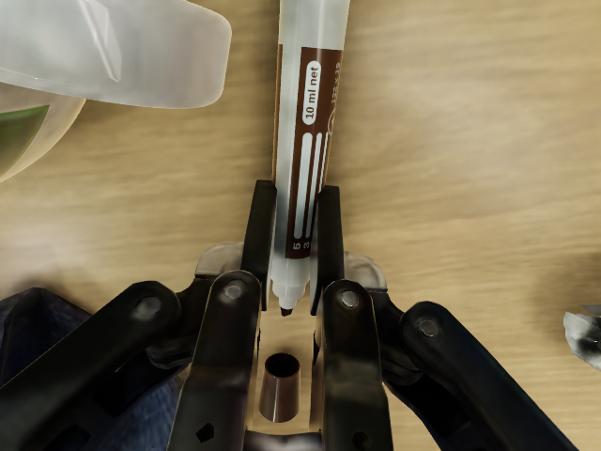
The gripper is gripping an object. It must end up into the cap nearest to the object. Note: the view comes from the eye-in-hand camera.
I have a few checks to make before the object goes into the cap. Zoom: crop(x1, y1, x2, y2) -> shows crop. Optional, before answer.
crop(190, 240, 360, 410)
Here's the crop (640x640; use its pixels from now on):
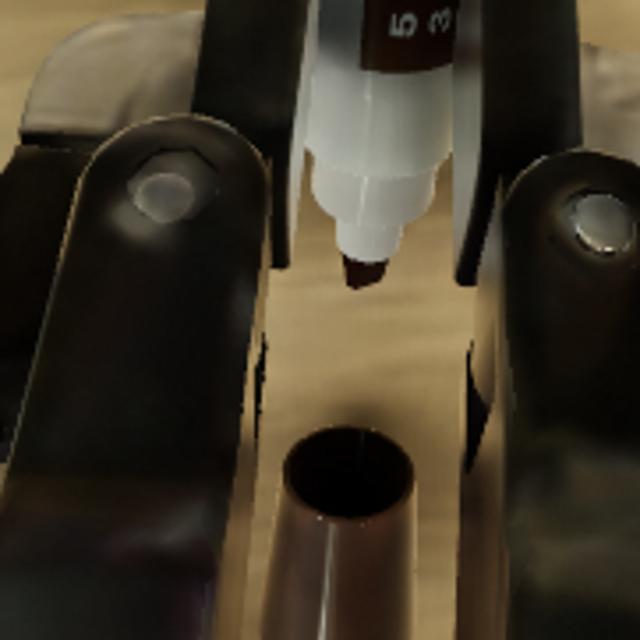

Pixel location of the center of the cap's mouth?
(348, 471)

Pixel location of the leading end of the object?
(366, 287)

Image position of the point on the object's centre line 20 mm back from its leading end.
(380, 134)

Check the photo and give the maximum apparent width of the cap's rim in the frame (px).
123

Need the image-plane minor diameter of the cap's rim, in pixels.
89

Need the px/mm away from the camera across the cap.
6.4

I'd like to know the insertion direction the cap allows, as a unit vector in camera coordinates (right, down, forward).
[-0.08, 0.93, 0.37]

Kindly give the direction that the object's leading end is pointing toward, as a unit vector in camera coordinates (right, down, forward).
[-0.09, 0.88, 0.46]

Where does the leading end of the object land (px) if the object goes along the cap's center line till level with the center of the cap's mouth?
(351, 474)

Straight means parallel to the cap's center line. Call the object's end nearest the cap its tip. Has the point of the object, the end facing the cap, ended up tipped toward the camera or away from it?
Away from it

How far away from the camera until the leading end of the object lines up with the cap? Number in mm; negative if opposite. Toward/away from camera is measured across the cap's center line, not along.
0

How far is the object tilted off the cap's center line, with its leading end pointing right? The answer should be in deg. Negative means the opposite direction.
-0.4
